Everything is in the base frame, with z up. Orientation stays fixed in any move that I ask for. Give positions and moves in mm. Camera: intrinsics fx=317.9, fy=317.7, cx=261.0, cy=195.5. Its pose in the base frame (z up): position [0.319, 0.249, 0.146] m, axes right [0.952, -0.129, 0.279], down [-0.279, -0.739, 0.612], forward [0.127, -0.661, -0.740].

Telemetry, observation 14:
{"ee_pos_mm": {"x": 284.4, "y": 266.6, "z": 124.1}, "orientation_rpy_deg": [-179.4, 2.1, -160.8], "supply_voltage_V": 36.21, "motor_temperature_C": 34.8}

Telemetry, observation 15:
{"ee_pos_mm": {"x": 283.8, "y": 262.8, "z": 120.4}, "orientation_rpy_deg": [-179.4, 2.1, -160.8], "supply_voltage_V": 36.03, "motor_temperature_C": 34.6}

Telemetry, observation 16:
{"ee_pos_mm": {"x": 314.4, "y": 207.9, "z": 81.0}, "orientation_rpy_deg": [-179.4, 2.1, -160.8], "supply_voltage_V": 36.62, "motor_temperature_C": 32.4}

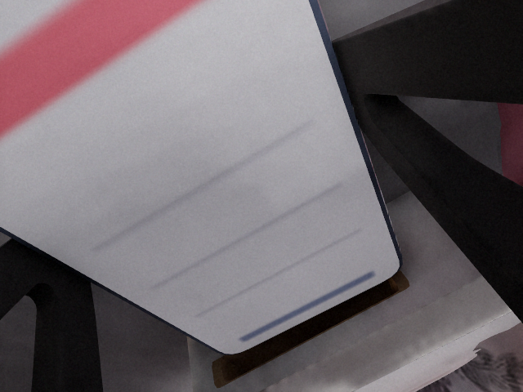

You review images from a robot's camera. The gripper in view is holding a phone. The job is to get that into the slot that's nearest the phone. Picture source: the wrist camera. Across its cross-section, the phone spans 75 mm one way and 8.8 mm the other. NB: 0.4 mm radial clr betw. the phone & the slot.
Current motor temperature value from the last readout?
32.4 C
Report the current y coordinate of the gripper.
207.9
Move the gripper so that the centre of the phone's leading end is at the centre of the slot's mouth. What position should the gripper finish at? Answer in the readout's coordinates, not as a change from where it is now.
{"x": 310.5, "y": 200.8, "z": 83.8}
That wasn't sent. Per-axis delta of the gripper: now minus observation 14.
{"x": 30.0, "y": -58.7, "z": -43.1}
